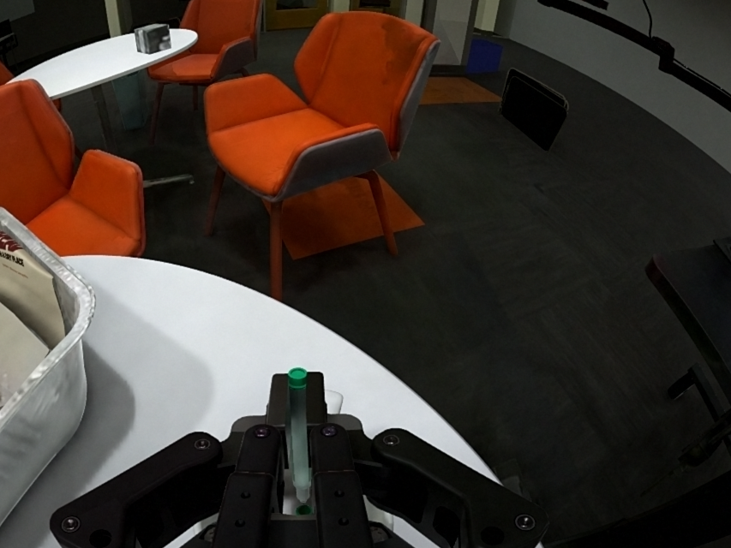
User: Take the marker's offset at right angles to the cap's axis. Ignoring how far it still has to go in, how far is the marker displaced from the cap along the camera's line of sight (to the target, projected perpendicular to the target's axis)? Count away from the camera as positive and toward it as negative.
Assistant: +2.2 mm
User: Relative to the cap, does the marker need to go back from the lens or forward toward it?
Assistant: Forward toward the lens, 2.2 mm.
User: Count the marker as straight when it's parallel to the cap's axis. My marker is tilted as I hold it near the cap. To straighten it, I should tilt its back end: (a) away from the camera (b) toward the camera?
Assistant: a
